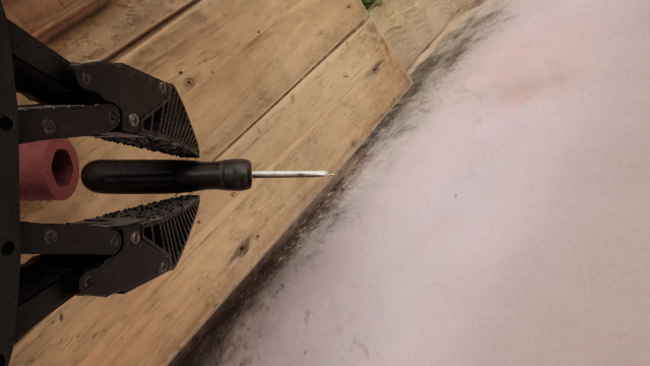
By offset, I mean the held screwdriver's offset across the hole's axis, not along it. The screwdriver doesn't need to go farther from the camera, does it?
Yes, it does.
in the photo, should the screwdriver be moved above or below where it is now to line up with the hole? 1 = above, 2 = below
1
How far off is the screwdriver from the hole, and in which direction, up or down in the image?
5 mm down
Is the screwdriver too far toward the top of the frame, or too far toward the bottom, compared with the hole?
Too far toward the bottom
